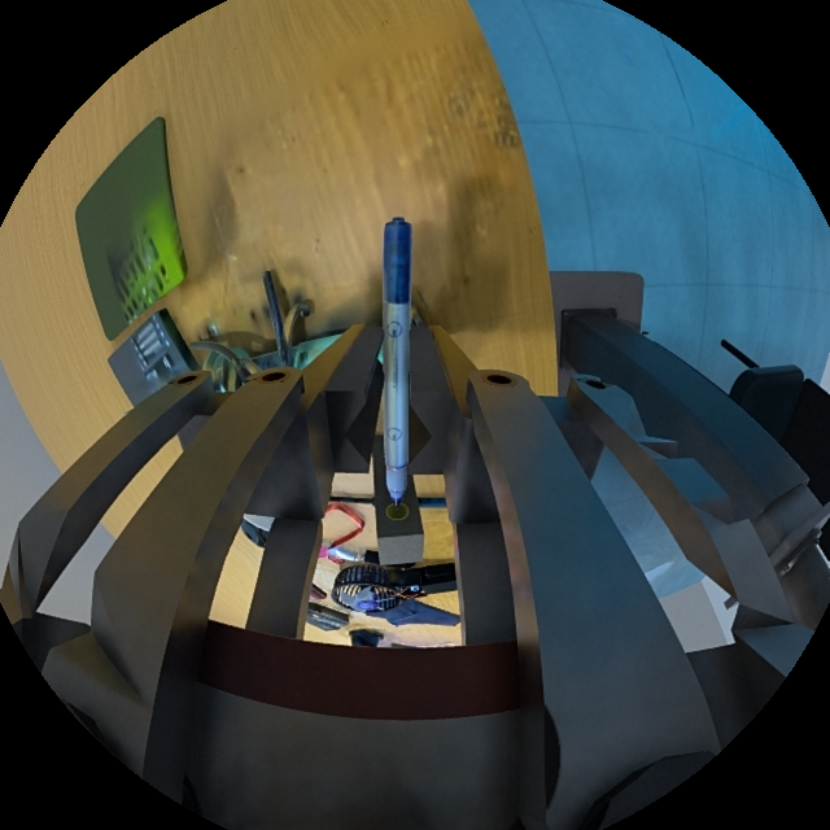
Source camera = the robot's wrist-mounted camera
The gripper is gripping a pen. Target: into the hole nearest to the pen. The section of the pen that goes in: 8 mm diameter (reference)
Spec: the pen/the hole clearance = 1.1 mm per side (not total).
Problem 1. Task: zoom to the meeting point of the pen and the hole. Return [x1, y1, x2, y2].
[350, 430, 480, 560]
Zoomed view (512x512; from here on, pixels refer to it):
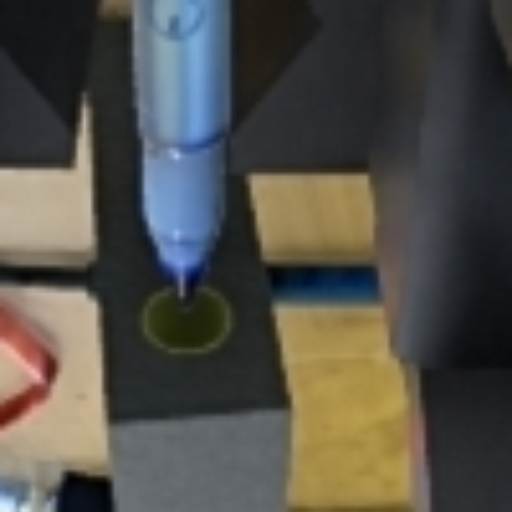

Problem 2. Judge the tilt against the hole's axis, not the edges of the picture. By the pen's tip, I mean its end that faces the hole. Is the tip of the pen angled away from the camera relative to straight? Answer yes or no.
no

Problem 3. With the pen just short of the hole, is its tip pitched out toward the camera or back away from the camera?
Out toward the camera

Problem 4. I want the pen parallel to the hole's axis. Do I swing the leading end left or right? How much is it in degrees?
1° right

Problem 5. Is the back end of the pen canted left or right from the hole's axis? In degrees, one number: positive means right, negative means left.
1
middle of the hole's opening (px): (187, 318)
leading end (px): (186, 310)
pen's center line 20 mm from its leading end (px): (184, 184)
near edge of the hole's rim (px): (188, 350)
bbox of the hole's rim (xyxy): [146, 288, 228, 350]
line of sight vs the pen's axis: 46°
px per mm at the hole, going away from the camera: 6.1
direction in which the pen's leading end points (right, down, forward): [-0.03, 0.89, 0.45]
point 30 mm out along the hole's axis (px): (181, 140)
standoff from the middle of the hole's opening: 1.6 mm
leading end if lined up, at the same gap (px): (186, 310)
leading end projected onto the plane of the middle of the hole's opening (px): (186, 318)
